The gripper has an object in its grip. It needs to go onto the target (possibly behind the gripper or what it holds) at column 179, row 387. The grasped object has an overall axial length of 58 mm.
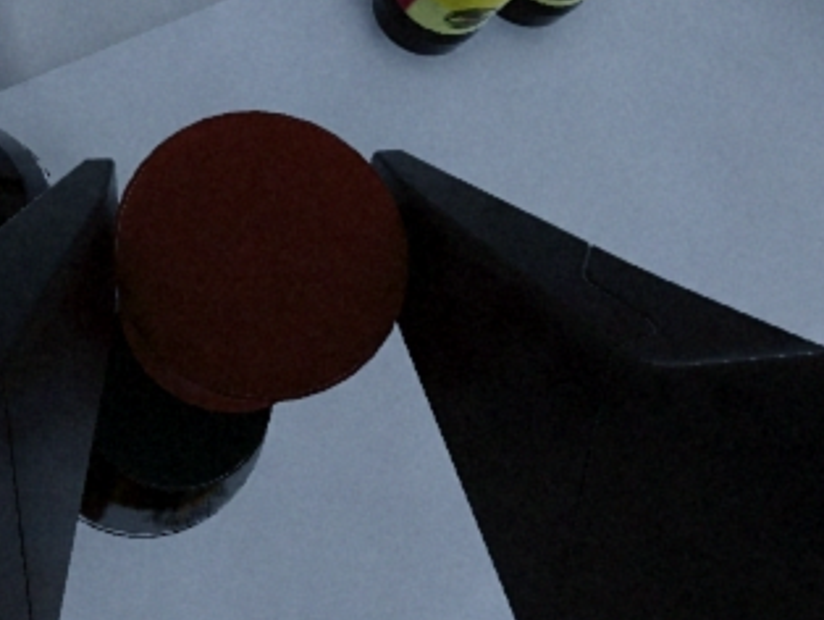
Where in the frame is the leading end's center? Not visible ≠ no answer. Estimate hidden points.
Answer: (229, 295)

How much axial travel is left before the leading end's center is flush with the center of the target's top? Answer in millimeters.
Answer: Unclear when looking along the axis: roughly 0 to 11 mm. A side view would settle it.

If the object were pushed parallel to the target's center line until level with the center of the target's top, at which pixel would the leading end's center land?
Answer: (224, 299)

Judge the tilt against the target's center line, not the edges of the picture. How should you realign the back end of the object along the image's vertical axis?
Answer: Tilt it up

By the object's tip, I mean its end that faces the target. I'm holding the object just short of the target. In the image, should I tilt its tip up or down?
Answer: Down

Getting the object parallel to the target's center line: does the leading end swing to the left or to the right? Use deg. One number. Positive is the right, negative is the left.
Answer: -6

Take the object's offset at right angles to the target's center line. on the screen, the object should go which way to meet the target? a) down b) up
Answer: a
